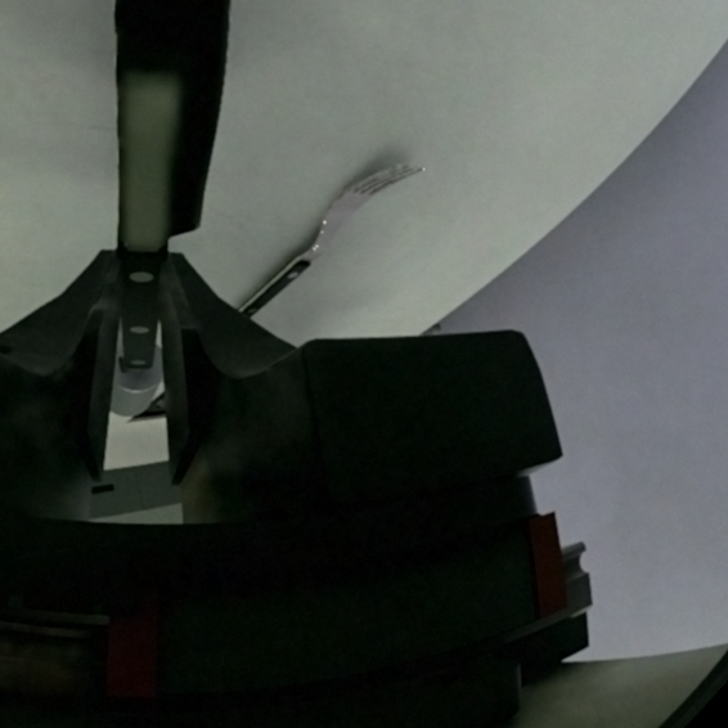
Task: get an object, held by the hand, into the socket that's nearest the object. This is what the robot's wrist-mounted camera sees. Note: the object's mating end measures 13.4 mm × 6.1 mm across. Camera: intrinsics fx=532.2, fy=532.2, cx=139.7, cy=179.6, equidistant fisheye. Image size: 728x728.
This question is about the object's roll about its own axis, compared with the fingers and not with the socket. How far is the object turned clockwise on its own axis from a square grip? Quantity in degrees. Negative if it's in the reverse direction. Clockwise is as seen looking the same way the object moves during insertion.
0
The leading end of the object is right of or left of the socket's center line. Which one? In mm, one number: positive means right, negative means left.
1.2
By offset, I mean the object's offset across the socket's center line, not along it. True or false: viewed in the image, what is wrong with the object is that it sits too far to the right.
True
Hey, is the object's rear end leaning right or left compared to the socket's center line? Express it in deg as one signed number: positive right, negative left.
-4
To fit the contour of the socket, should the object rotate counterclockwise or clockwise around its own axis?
counterclockwise
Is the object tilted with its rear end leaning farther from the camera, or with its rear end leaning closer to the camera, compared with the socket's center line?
closer
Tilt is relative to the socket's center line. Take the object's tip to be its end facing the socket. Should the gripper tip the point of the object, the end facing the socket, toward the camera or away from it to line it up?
Toward the camera
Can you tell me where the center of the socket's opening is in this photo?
(135, 362)
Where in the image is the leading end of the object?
(138, 363)
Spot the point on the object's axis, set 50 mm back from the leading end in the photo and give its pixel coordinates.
(139, 329)
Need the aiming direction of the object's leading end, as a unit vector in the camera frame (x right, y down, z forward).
[-0.02, 0.56, 0.83]
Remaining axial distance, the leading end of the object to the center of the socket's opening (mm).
2.2 mm
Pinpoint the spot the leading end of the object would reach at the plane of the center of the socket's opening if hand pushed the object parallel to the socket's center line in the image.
(137, 365)
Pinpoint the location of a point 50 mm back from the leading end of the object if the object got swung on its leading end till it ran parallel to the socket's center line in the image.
(154, 317)
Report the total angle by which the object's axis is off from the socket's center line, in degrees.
9°
